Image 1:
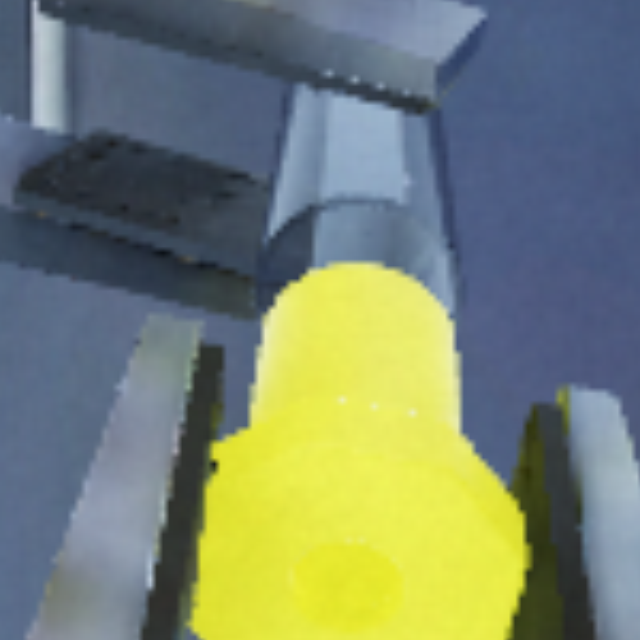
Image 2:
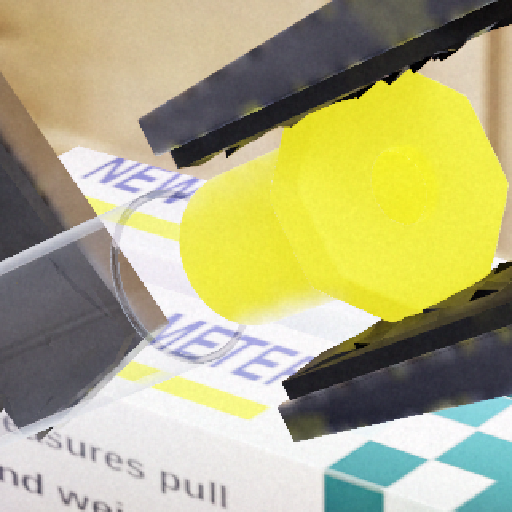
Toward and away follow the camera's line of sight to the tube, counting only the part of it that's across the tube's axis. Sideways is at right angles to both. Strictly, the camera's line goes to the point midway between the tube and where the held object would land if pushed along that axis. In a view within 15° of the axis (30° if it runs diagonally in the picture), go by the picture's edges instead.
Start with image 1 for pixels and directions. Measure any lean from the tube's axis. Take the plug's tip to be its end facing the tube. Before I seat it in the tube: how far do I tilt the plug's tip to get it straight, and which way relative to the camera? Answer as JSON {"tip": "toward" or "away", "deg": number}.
{"tip": "away", "deg": 9}
